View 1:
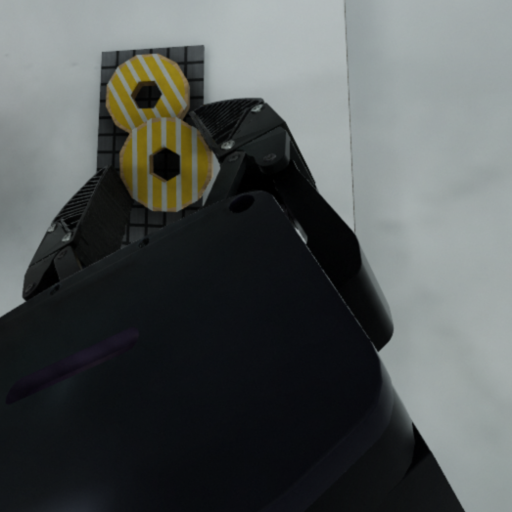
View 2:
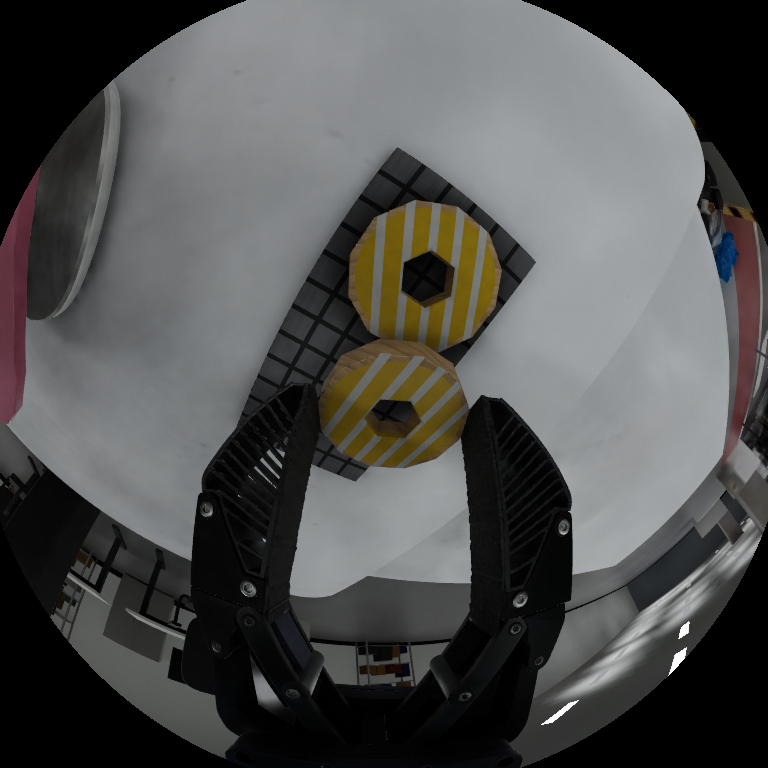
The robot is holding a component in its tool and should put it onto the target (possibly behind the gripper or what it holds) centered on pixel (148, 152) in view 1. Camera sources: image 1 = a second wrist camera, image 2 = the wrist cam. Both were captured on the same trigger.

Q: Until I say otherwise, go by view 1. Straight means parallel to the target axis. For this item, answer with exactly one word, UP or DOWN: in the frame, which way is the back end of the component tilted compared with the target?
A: DOWN
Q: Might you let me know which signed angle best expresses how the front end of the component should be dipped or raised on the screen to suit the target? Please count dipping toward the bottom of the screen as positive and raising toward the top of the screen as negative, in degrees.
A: +7.6°
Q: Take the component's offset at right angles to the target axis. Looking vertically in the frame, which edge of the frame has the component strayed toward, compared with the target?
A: The bottom edge
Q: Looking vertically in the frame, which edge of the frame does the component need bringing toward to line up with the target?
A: The top edge
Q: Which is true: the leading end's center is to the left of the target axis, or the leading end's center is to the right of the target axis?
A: Right
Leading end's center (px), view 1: (167, 164)
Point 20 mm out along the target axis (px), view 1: (140, 147)
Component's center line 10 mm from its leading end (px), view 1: (164, 164)
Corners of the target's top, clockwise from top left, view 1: (101, 51), (204, 44), (202, 268), (91, 260)
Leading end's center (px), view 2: (393, 402)
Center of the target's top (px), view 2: (370, 349)
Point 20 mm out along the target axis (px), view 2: (372, 371)
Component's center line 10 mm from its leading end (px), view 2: (393, 419)
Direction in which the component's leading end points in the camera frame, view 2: [0.03, -0.57, 0.82]
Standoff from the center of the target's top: 0.015 m
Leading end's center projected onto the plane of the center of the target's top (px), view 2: (389, 384)
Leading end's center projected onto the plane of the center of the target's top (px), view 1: (171, 166)
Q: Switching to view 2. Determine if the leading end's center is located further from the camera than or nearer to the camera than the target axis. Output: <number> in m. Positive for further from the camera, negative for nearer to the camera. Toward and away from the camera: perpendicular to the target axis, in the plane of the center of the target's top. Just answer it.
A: +0.017
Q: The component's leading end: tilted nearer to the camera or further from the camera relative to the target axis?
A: Nearer
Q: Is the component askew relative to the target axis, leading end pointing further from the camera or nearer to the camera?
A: Nearer
